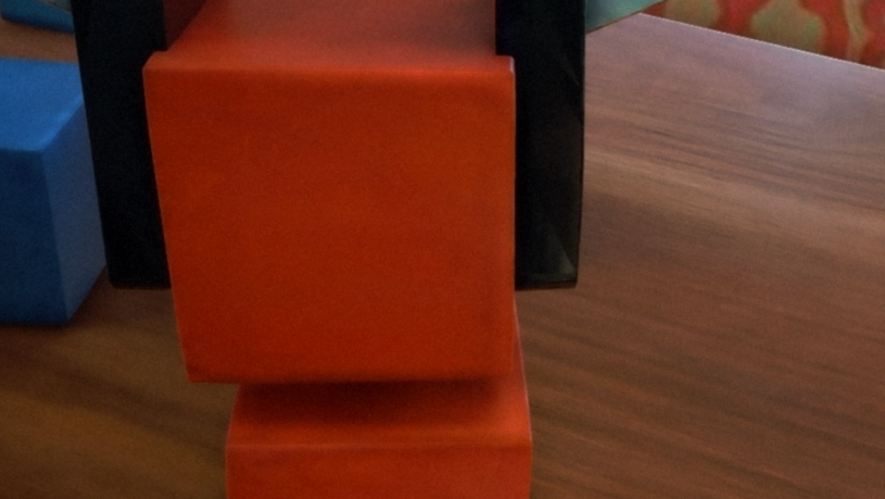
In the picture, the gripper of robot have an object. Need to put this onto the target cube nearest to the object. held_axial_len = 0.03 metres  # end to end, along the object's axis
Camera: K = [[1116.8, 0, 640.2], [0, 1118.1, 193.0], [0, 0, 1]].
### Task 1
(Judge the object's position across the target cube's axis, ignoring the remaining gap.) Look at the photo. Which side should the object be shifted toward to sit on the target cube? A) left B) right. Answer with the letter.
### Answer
B

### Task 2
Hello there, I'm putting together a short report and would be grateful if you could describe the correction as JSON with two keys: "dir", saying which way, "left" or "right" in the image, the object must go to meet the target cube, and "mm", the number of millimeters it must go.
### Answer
{"dir": "right", "mm": 2}

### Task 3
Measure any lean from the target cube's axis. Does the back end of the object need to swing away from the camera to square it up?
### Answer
No

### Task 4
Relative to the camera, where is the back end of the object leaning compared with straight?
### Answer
Away from the camera

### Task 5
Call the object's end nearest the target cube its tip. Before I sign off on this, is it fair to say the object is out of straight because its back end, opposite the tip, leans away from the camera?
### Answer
Yes

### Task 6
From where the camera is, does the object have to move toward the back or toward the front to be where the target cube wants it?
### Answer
back

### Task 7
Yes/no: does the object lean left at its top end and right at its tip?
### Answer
yes

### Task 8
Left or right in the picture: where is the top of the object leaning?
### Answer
Left

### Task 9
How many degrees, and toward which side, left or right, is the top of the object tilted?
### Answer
3 degrees, left

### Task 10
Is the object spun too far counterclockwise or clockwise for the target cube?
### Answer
Clockwise

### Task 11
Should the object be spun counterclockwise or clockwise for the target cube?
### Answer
Counterclockwise
